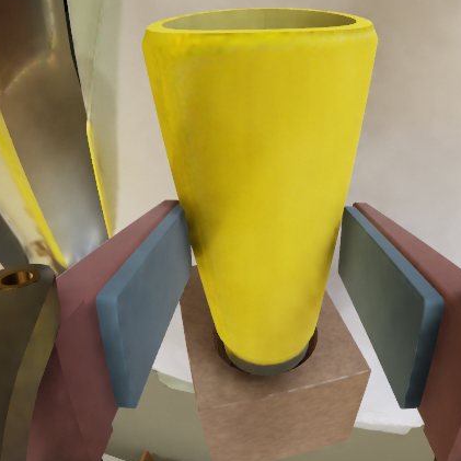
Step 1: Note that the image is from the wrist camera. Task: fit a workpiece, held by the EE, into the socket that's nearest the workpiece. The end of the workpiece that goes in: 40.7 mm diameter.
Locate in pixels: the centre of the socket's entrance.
(264, 332)
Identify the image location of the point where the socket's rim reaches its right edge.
(317, 331)
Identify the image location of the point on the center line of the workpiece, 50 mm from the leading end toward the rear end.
(263, 236)
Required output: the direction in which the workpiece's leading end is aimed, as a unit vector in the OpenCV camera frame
[0.01, 0.77, 0.64]
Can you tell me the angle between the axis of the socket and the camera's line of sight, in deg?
42°
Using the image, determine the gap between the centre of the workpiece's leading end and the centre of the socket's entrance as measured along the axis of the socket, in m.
0.011 m
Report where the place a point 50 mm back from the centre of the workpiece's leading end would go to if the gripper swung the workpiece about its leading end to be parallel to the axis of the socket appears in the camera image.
(265, 230)
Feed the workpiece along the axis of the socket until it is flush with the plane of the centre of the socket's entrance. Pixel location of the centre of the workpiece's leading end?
(266, 357)
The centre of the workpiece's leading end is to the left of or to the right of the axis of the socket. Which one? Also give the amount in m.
Right, 0.001 m
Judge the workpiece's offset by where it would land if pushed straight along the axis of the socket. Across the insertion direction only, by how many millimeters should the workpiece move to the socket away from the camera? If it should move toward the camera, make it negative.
+14 mm
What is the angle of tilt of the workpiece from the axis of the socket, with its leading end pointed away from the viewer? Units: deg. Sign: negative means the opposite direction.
3
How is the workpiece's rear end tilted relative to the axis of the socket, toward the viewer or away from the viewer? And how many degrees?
Toward, 3°
